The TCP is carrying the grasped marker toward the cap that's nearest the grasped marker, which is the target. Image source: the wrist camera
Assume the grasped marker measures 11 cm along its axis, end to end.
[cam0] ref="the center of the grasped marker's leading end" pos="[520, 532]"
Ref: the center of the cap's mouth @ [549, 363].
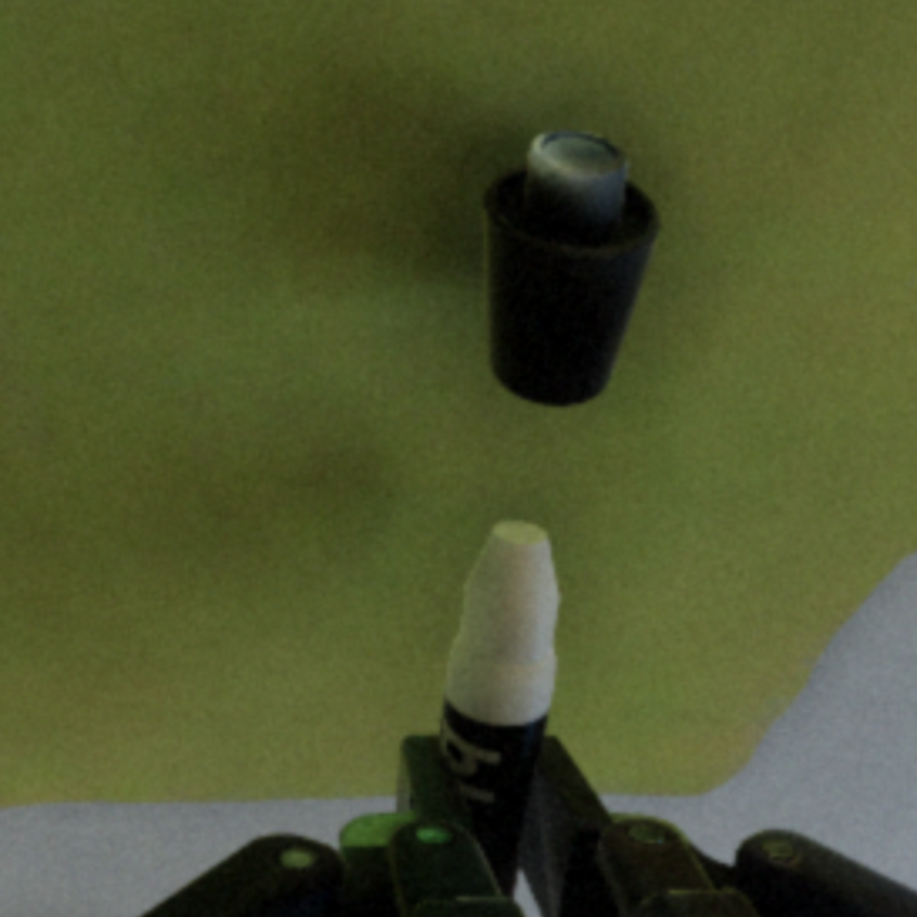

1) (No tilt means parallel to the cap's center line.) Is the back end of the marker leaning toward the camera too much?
Yes
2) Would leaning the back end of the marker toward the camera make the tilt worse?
Yes
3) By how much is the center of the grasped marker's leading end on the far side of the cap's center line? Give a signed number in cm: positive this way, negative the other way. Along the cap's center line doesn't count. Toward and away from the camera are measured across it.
-0.23
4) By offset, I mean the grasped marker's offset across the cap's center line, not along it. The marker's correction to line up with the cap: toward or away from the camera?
Away
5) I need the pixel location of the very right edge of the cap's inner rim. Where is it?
[608, 374]
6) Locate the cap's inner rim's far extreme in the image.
[555, 326]
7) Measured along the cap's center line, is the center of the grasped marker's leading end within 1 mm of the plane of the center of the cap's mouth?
No
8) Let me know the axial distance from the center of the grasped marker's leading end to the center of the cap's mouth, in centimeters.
3.11 cm
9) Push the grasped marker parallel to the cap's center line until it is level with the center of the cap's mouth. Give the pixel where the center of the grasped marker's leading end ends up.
[546, 374]
